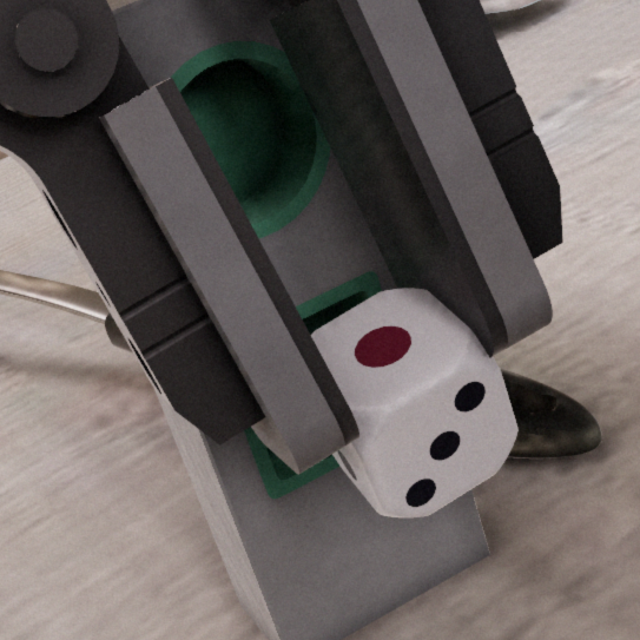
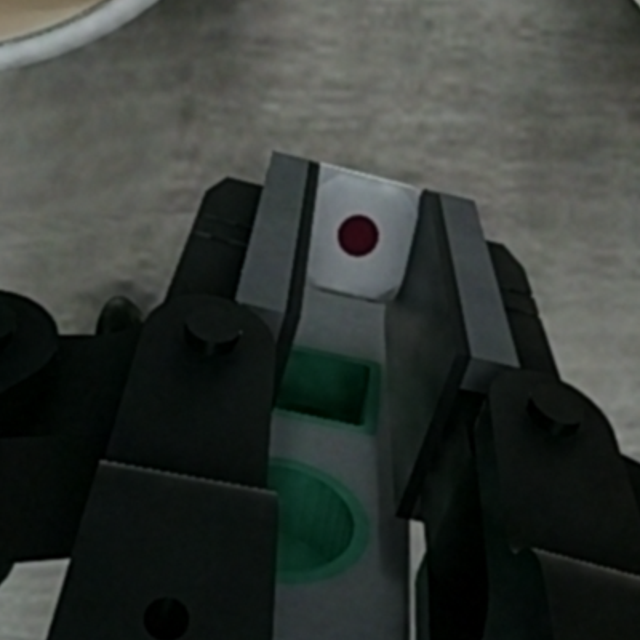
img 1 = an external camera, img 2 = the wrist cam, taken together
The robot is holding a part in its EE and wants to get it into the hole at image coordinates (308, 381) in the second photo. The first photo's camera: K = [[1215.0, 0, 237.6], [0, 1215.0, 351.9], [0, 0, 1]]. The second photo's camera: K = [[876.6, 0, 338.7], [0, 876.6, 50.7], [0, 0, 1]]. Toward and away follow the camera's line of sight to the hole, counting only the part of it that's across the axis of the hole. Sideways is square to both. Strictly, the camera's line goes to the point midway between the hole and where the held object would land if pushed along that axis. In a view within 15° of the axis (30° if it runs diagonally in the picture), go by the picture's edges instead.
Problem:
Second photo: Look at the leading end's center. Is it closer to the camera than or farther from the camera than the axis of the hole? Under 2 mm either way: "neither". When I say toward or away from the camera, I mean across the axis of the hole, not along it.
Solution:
Closer
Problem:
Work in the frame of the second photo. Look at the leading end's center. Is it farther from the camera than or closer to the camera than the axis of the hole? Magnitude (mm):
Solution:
Closer, 11.8 mm
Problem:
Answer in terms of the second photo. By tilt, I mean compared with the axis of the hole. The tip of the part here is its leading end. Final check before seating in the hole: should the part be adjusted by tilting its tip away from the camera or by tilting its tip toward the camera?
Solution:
It should be adjusted by tilting its tip 13° away from the camera.
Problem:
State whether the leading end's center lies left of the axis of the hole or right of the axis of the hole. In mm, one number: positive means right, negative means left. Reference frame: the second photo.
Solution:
1.6
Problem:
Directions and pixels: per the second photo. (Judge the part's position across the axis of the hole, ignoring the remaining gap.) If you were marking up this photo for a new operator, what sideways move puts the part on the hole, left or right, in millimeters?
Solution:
Left, 1.6 mm
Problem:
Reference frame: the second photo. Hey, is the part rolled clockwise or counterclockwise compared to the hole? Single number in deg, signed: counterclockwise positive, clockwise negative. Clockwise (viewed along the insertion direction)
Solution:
8
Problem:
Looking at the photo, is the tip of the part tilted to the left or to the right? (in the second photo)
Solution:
To the left.
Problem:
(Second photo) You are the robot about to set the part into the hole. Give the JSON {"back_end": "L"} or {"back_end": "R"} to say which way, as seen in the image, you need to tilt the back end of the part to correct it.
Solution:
{"back_end": "L"}
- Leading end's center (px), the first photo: (366, 362)
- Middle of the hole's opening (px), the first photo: (322, 386)
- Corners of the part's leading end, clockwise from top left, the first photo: (279, 347), (410, 269), (447, 376), (325, 450)
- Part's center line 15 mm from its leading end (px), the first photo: (439, 439)
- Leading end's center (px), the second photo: (337, 283)
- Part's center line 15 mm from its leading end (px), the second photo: (362, 181)
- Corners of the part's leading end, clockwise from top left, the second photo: (281, 261), (382, 285), (400, 307), (286, 280)
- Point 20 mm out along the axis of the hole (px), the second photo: (330, 264)
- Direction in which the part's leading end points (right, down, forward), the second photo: [-0.25, 0.96, -0.10]
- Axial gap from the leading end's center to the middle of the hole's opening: 22.0 mm
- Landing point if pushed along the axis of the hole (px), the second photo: (311, 423)
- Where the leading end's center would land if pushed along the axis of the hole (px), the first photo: (282, 312)
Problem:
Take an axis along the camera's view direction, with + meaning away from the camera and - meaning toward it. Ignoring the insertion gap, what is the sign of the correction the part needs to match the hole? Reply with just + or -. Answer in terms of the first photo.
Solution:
+
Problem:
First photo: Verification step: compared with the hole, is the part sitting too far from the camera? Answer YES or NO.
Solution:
NO
